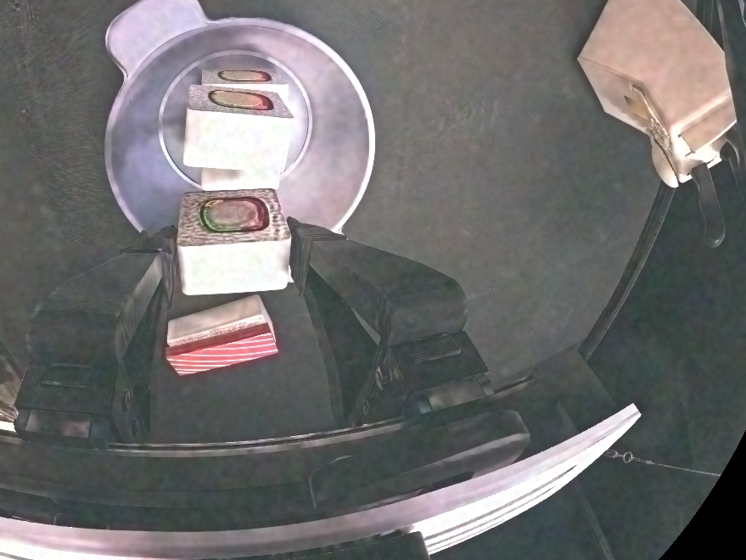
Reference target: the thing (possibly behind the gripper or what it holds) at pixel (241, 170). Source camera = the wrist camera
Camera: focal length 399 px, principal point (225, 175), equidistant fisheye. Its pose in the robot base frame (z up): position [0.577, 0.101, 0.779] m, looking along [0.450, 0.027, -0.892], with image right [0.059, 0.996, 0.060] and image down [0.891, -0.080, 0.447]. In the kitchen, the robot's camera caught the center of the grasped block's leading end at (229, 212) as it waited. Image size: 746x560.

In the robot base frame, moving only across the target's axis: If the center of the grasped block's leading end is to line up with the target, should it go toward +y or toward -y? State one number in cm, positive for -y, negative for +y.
-0.79
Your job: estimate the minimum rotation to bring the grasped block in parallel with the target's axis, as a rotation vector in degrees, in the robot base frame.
[0, 1, 0]
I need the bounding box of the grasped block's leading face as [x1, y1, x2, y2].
[182, 187, 274, 235]
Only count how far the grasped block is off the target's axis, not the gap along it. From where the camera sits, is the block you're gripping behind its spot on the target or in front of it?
Behind
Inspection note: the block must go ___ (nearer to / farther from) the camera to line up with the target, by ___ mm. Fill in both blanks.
Nearer to, 5.4 mm
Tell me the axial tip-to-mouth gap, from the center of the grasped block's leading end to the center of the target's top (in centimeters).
2.54 cm
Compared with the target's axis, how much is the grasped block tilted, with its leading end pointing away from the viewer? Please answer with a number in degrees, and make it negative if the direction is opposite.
0.6
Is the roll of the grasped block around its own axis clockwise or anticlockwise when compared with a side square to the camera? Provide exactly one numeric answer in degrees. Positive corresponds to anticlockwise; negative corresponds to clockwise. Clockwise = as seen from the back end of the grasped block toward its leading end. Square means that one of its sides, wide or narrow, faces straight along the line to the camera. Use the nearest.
-5.4
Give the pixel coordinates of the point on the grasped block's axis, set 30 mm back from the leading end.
(234, 256)
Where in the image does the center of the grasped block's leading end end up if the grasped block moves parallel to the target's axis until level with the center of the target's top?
(225, 183)
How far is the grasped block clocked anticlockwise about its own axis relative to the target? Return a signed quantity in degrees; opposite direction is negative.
1.4
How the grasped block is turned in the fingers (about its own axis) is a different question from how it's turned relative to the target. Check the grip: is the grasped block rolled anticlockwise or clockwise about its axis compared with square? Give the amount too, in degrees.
anticlockwise, 0.7°
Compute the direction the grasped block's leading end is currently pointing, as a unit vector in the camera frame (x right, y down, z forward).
[-0.06, -0.44, 0.90]
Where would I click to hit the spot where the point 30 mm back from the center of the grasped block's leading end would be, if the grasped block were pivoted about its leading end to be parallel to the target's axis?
(234, 257)
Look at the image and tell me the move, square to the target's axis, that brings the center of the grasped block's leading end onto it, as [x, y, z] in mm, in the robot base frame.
[-6.2, 7.9, 0.0]
